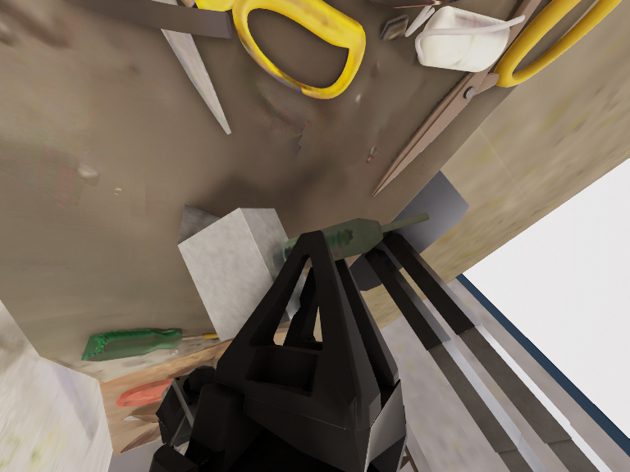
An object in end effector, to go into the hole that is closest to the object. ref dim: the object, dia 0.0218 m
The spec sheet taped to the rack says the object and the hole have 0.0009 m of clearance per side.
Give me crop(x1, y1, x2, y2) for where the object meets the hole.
crop(260, 170, 440, 350)
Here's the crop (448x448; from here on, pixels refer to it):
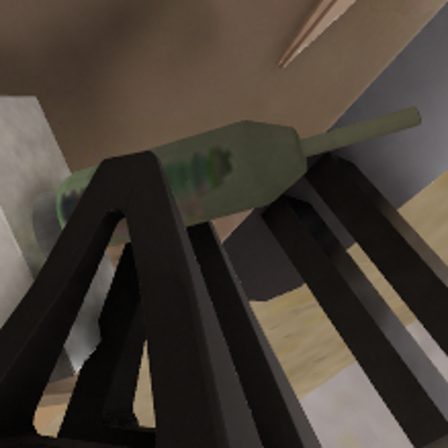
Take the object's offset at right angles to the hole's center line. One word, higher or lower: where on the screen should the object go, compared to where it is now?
lower
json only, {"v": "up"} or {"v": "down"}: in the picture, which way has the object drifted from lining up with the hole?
{"v": "up"}
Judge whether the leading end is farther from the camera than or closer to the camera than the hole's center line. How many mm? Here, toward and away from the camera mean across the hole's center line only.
Farther, 3.2 mm
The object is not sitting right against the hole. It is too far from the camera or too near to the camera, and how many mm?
Too far from the camera, by 3.2 mm.
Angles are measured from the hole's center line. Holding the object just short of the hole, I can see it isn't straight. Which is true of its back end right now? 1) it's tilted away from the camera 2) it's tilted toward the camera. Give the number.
2
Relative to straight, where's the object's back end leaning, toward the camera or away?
It's leaning toward the camera.
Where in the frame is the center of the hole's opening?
(61, 232)
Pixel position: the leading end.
(78, 213)
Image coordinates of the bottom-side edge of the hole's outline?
(78, 273)
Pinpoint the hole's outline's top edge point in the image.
(43, 192)
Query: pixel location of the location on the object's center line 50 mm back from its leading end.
(258, 161)
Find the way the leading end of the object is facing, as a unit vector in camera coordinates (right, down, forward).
[-0.87, 0.28, 0.41]
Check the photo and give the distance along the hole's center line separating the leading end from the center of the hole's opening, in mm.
5.3 mm
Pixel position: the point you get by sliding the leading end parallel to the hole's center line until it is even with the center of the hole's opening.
(62, 220)
